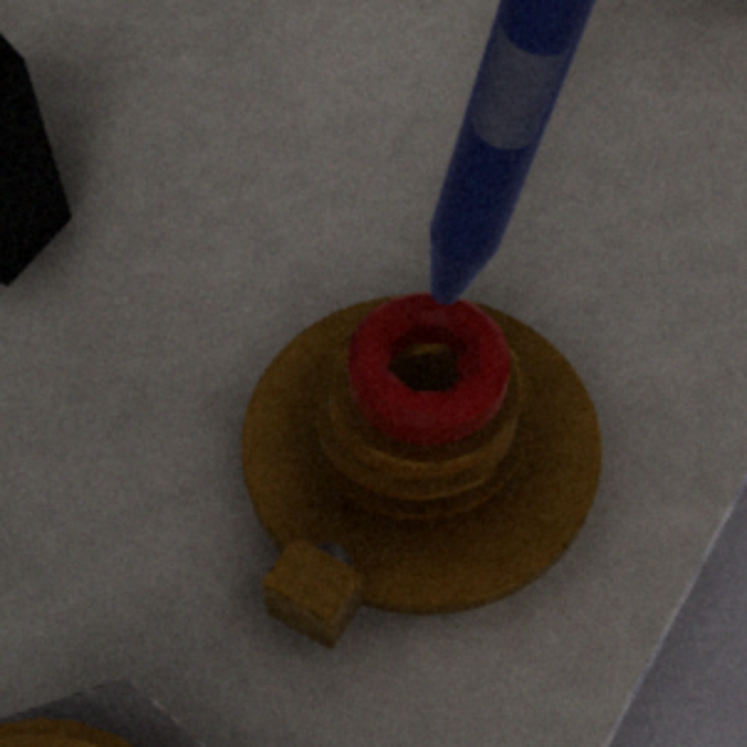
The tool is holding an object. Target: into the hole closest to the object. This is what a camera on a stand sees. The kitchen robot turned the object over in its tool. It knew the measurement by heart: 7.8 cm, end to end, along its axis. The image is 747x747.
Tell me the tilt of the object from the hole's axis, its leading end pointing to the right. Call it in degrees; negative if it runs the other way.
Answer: -9
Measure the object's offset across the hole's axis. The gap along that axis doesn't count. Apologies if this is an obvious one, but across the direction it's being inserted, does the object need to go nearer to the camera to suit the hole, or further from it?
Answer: nearer
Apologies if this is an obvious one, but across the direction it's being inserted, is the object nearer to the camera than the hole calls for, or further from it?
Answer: further
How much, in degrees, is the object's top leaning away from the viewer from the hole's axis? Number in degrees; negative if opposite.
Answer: 0
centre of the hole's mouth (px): (429, 351)
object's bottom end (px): (444, 293)
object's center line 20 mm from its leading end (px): (485, 177)
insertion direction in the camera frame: [-0.03, 0.51, 0.86]
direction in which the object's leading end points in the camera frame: [-0.18, 0.48, 0.86]
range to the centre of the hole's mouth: 14.8 cm
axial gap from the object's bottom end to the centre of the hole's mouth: 1 mm
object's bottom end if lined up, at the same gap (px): (429, 344)
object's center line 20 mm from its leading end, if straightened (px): (453, 172)
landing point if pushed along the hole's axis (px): (444, 300)
